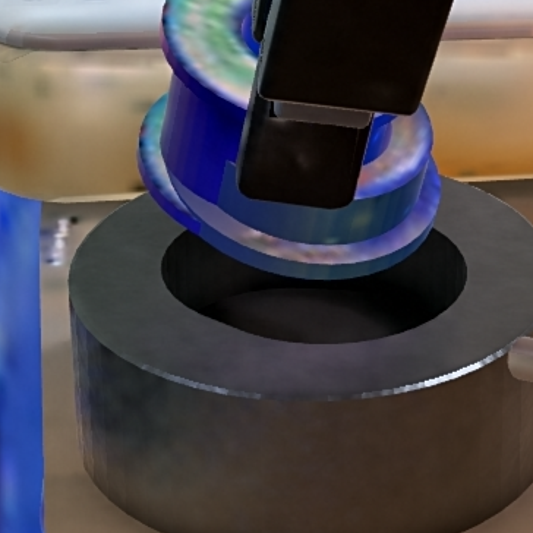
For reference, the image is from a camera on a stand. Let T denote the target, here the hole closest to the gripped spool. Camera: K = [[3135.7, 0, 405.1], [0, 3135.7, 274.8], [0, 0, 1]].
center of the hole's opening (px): (313, 269)
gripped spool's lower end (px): (285, 180)
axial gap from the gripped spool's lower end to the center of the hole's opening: 19.4 mm
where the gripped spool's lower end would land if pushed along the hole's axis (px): (287, 267)

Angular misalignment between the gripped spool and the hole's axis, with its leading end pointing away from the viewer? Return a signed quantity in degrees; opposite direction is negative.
13

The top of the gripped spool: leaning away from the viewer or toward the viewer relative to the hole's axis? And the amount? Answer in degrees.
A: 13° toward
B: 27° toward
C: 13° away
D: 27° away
A

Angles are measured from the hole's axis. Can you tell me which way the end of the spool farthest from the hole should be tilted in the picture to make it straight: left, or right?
Left

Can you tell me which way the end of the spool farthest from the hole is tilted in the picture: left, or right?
Right

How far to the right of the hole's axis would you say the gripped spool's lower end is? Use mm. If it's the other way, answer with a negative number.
-5.1

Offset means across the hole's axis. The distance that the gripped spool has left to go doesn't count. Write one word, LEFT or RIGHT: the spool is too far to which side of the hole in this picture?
LEFT
